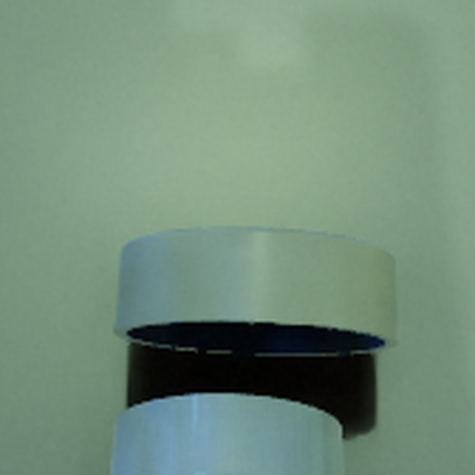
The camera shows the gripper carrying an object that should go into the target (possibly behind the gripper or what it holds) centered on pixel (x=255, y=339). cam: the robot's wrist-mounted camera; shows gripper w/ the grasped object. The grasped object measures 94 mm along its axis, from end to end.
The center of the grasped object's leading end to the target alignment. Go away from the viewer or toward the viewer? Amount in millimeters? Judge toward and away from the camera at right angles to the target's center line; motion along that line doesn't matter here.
Hard to tell from this view: somewhere between 7.0 mm toward and 8.0 mm away. A closer look or another angle would help.

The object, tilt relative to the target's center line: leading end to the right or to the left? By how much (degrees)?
1° left

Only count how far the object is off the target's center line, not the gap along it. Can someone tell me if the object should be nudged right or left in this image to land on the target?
It should be nudged right.

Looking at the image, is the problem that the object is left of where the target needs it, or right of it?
It's left of it.

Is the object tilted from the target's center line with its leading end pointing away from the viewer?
yes

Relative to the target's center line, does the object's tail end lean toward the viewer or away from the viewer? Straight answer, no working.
toward

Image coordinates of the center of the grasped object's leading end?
(228, 429)

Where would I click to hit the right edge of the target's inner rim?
(386, 344)

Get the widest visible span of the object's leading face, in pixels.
227

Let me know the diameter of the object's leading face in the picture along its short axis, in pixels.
66

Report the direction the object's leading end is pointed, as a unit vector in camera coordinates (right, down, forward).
[0.02, -0.79, 0.61]

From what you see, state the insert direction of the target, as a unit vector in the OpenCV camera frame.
[0.04, -0.91, 0.41]

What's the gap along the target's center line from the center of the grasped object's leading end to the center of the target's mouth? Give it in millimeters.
11.7 mm

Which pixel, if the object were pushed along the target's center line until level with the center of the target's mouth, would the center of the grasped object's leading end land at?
(231, 339)
